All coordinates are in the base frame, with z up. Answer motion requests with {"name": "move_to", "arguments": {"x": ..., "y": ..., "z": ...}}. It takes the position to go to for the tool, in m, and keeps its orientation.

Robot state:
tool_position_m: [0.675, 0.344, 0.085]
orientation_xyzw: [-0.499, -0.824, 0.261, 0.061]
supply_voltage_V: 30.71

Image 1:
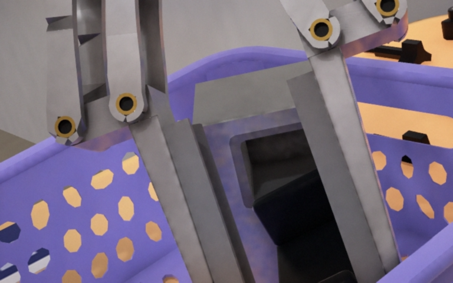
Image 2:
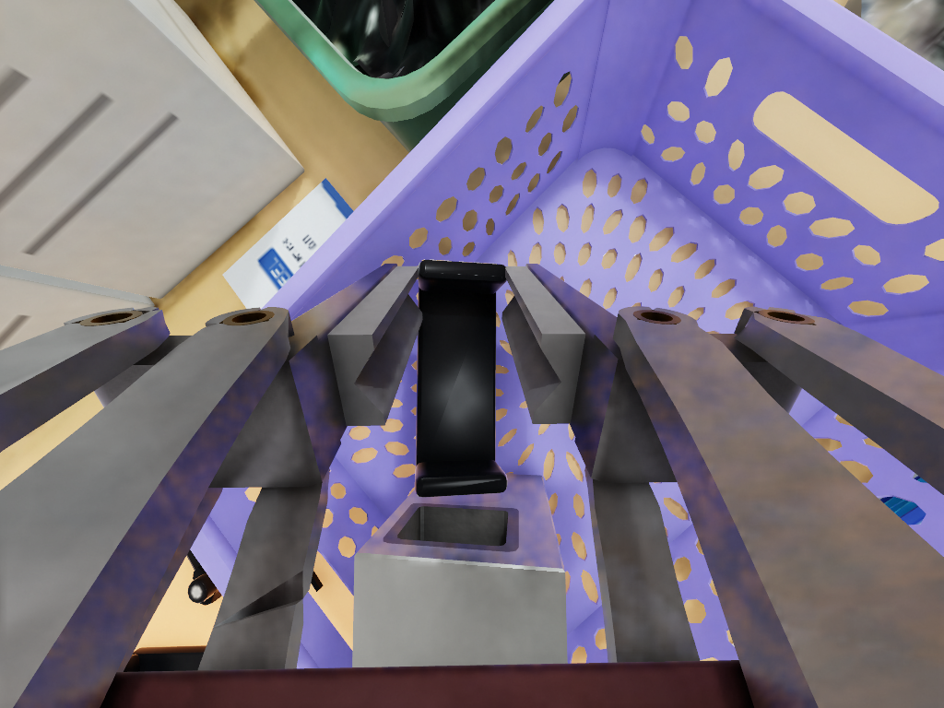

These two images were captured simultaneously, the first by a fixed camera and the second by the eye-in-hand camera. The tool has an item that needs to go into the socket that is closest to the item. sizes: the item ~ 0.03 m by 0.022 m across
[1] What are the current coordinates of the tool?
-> [0.675, 0.344, 0.085]
